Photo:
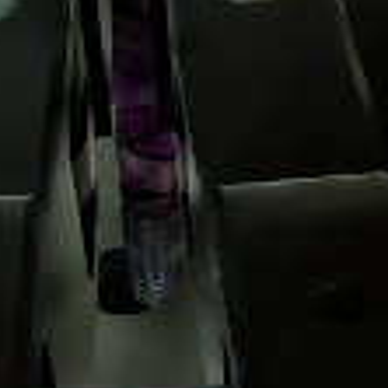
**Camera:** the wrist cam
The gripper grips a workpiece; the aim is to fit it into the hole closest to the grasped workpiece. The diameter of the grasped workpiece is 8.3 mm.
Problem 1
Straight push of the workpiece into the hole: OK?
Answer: Not yet. Tilt the workpiece's rear end 4 degrees away from the viewer, pivoting on its leading end. Move the workpiece 4.7 mm to the left and 2.0 mm away from the viewer. Then guide it straight in.
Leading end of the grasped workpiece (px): (160, 287)
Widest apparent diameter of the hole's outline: 88 px
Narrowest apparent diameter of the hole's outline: 68 px
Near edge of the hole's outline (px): (127, 315)
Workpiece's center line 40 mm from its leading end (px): (140, 74)
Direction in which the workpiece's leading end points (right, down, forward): [0.14, 0.78, 0.61]
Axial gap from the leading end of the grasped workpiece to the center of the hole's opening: 0.4 mm
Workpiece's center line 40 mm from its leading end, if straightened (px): (137, 59)
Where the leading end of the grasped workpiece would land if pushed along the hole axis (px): (160, 289)
